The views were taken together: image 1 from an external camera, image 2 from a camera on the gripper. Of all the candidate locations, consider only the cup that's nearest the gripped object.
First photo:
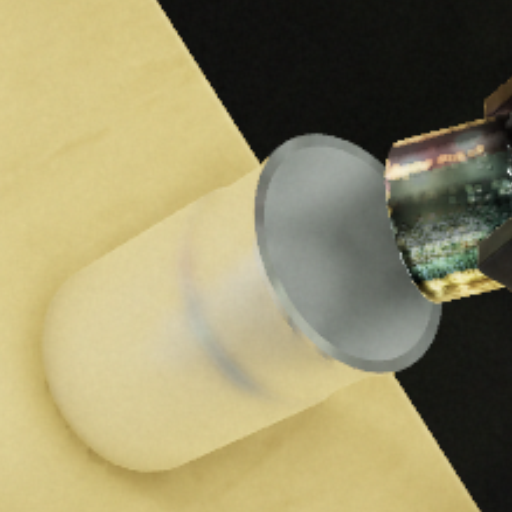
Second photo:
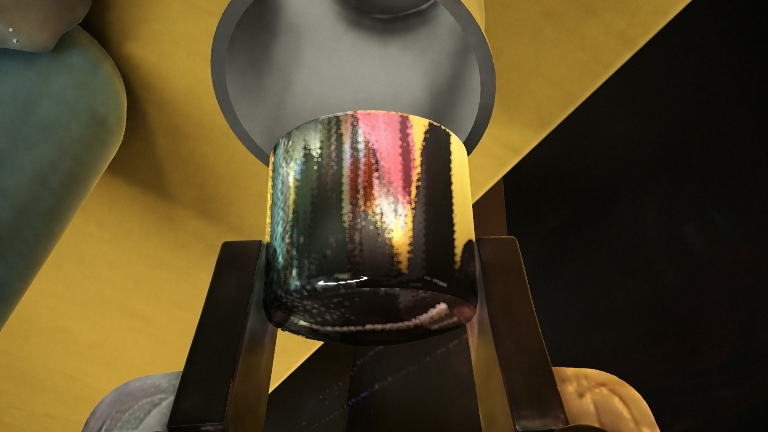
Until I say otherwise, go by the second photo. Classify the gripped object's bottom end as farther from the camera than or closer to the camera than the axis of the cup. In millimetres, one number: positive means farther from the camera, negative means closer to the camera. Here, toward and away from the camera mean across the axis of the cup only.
4.5
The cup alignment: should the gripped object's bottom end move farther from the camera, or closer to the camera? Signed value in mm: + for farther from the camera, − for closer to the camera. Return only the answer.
-4.5
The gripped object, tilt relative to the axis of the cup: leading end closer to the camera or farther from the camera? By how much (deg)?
20° closer
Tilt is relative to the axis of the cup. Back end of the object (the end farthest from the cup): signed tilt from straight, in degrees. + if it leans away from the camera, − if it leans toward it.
20°
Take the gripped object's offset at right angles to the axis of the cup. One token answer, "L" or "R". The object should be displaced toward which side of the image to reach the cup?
L
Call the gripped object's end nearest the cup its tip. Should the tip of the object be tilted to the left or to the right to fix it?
The tip should be tilted to the right.
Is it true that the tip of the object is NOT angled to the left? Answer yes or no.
no
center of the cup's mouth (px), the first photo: [349, 253]
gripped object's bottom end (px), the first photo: [416, 222]
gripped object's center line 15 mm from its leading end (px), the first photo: [478, 206]
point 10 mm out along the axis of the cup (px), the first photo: [379, 237]
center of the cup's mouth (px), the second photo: [352, 92]
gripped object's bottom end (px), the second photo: [369, 162]
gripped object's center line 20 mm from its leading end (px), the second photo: [370, 260]
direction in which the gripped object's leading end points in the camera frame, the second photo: [-0.02, -0.91, 0.42]
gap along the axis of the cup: 15.6 mm
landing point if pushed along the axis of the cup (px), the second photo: [376, 116]
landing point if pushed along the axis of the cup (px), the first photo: [369, 247]
